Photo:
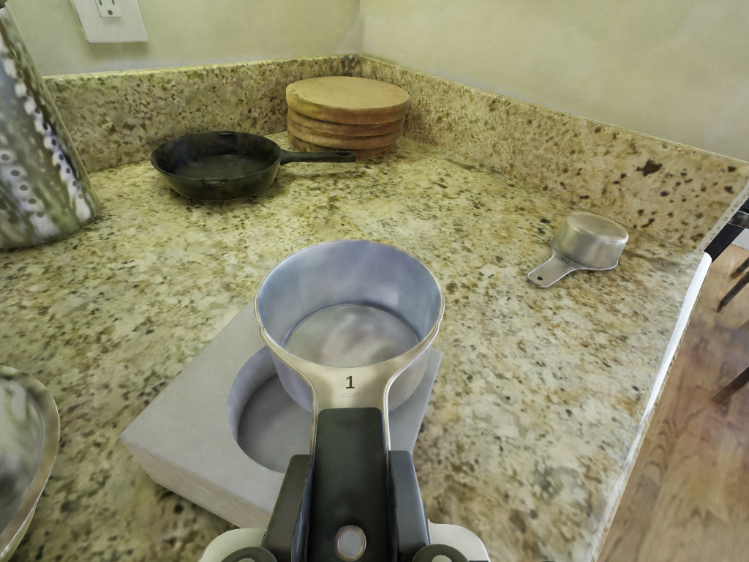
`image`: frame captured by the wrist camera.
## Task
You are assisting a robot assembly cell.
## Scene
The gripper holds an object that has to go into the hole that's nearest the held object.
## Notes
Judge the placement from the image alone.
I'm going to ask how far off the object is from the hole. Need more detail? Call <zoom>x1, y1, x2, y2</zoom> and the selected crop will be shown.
<zoom>140, 122, 580, 562</zoom>
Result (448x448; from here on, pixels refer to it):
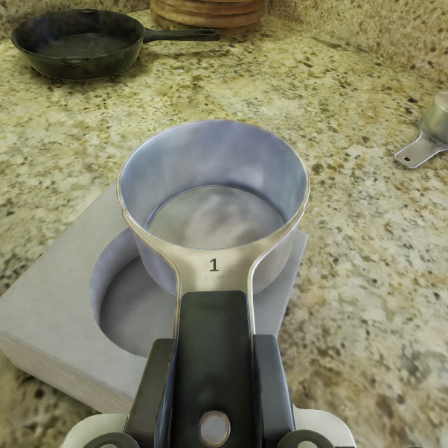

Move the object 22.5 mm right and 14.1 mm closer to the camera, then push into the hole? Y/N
No. That move goes the wrong way. Tilt the object's tail end 3 degrees right, pivoting on its leading end. Move the object 22.5 mm left and 14.1 mm closer to the camera. Then guide it straight in.
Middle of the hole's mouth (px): (173, 274)
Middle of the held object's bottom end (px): (216, 235)
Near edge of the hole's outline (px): (169, 359)
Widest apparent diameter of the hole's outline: 166 px
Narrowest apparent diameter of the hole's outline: 143 px
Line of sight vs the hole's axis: 32 degrees
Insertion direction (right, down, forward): [-0.08, 0.75, 0.66]
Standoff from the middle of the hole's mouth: 13.6 mm
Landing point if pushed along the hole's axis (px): (215, 251)
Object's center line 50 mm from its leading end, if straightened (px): (220, 166)
